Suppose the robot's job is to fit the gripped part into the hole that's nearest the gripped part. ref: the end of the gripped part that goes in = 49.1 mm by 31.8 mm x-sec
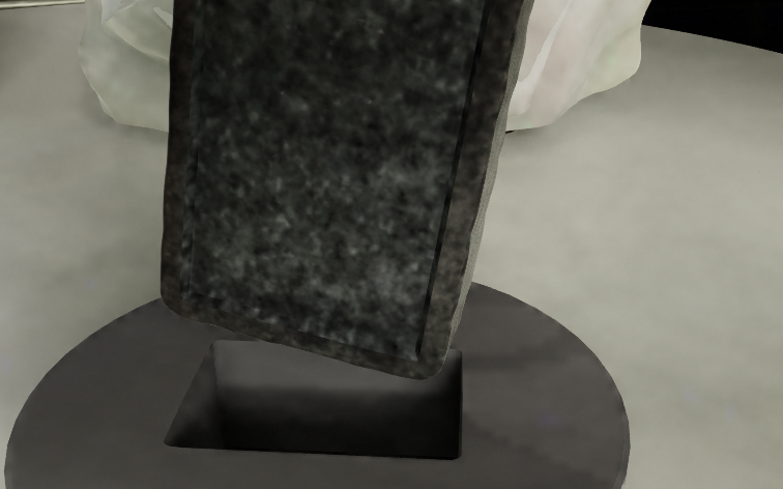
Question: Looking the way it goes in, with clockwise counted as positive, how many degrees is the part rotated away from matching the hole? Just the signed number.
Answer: +9

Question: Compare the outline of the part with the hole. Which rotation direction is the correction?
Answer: Counterclockwise

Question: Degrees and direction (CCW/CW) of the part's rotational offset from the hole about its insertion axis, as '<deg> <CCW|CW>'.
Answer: 9 CW

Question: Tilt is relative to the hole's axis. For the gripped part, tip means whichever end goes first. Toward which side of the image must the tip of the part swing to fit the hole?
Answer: Right

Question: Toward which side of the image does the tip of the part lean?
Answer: Left
